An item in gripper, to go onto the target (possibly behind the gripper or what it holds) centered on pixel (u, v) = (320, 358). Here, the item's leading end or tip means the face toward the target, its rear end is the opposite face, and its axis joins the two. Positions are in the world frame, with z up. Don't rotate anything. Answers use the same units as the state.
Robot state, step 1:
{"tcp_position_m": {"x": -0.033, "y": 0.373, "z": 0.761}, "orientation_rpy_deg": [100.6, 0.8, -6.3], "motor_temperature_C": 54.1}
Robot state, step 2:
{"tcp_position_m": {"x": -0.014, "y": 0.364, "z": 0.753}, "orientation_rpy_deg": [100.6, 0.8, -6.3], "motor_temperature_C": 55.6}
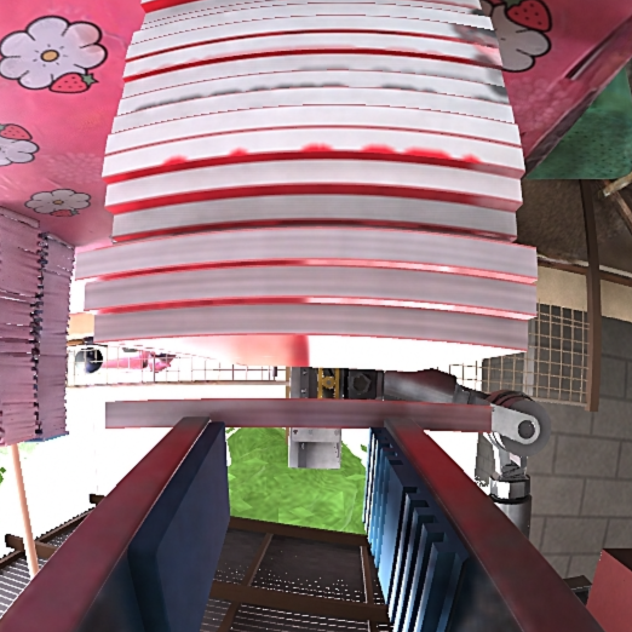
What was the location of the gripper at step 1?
{"x": -0.033, "y": 0.373, "z": 0.761}
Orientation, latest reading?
[100.6, 0.8, -6.3]
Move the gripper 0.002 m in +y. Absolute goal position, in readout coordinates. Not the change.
{"x": -0.014, "y": 0.366, "z": 0.753}
